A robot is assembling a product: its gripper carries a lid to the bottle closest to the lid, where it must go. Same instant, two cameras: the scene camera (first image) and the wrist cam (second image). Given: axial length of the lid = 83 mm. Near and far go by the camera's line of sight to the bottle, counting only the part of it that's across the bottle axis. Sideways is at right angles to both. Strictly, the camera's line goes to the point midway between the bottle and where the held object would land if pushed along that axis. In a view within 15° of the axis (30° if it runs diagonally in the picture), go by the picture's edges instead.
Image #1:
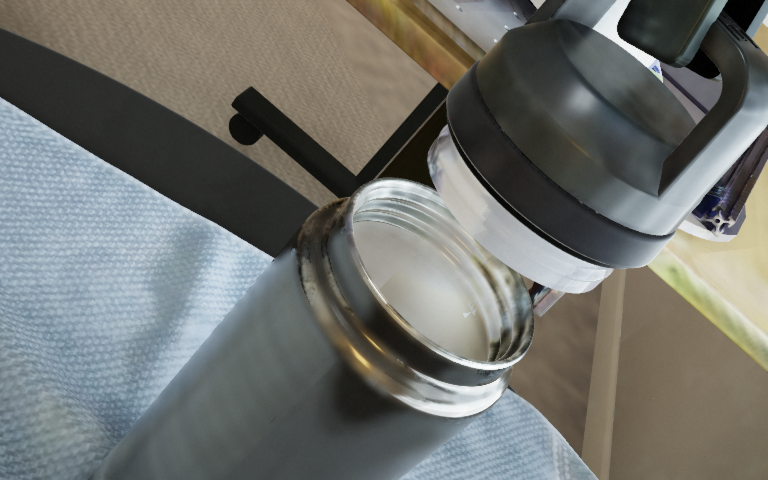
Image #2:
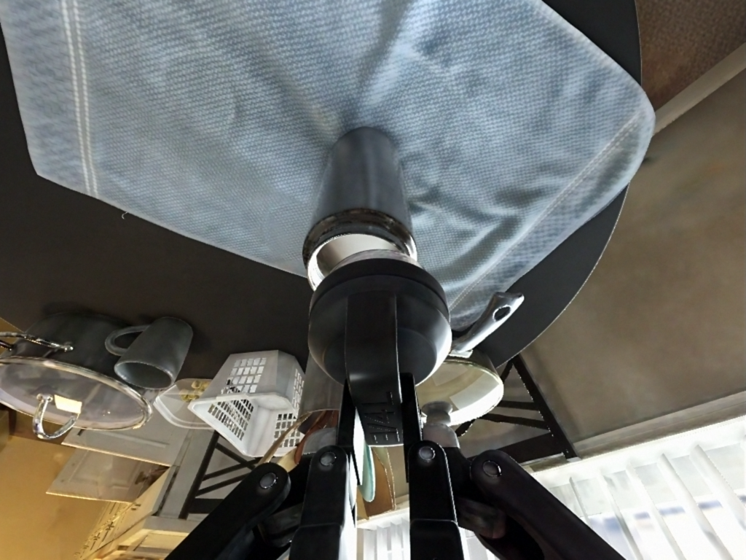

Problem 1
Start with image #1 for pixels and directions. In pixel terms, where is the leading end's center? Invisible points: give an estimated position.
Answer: [516, 210]

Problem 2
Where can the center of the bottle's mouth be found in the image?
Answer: [446, 266]

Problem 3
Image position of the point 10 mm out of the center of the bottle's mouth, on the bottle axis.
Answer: [465, 247]

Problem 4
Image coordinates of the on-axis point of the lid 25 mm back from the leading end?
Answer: [567, 153]

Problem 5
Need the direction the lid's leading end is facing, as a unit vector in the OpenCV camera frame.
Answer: [-0.54, 0.67, 0.52]

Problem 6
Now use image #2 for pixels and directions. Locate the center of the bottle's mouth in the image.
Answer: [359, 276]

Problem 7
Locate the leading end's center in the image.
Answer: [378, 294]

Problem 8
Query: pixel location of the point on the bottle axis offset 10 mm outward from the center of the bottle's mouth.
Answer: [358, 286]

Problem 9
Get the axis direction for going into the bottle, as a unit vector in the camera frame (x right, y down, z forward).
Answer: [-0.01, -0.67, 0.75]

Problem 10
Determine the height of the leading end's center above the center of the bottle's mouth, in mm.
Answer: 24.3 mm

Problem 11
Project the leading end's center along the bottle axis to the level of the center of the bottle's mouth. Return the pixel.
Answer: [377, 270]

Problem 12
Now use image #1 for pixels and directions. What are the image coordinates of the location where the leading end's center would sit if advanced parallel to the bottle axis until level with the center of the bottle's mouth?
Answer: [468, 256]

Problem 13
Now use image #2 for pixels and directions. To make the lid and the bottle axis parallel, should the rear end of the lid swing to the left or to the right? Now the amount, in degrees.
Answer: right, 0.5 degrees

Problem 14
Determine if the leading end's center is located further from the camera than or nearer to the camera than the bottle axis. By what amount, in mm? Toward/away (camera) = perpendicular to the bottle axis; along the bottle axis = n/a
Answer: nearer, 6.3 mm

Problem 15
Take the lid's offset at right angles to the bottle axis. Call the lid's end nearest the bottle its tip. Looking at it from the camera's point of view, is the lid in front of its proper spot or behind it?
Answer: front

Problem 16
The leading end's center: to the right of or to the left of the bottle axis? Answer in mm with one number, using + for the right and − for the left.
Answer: 12.8

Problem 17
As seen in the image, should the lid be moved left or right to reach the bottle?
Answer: Left

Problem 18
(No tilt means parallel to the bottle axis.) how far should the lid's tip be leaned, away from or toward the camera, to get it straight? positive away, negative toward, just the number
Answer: -4.8°

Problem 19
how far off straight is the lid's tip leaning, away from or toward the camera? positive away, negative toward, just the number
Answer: +4.8°
